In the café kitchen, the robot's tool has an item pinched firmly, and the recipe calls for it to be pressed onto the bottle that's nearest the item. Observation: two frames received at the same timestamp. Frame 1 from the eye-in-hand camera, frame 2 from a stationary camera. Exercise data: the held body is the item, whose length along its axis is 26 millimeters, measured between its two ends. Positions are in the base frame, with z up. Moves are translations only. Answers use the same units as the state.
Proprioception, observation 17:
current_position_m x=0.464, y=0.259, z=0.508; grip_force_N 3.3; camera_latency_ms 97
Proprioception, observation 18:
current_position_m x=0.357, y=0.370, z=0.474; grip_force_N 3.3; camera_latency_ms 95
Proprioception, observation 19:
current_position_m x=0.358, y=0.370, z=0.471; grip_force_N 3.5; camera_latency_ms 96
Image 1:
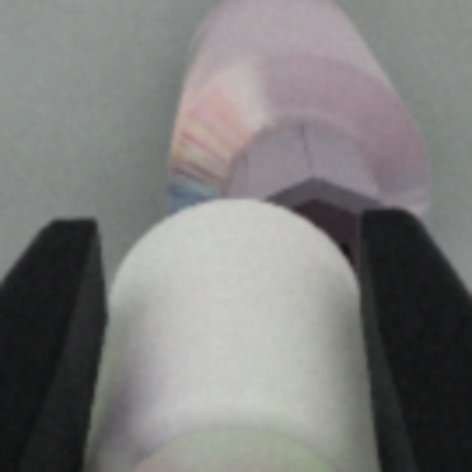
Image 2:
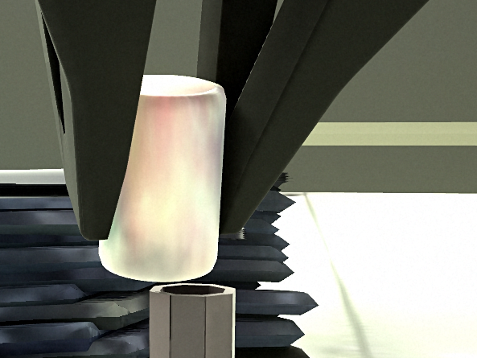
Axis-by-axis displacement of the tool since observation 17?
x=-0.106, y=0.111, z=-0.037
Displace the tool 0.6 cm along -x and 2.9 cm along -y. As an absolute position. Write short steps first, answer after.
Now at x=0.358, y=0.370, z=0.471
Move by x=-0.006, y=-0.029, z=0.000
x: 0.358 - 0.006 = 0.352
y: 0.370 - 0.029 = 0.341
z: 0.471 + 0.000 = 0.471
Answer: x=0.352, y=0.341, z=0.471
